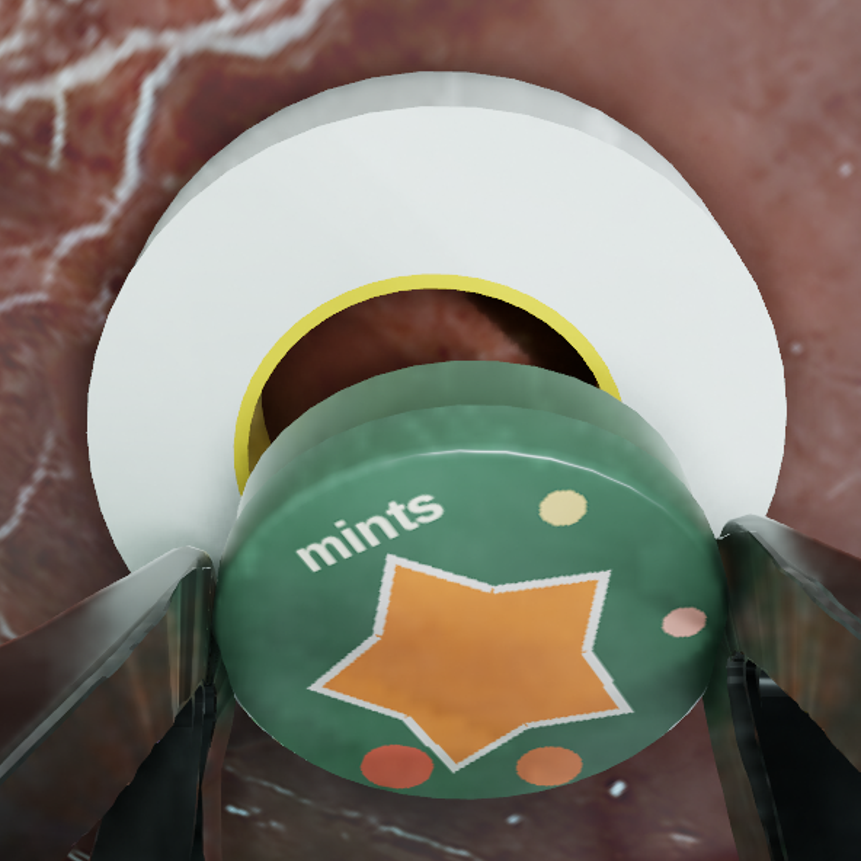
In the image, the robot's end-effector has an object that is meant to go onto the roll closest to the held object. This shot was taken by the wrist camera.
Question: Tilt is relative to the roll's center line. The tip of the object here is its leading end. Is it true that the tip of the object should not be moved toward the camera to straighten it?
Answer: Yes

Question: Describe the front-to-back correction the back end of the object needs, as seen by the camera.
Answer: Leaning toward the camera

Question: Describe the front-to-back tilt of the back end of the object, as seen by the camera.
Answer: Leaning away from the camera

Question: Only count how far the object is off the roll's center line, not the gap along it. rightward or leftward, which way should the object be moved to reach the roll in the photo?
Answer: leftward

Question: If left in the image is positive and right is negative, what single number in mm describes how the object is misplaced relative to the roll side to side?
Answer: -2.9 mm

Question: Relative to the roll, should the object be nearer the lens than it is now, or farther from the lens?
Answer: Nearer
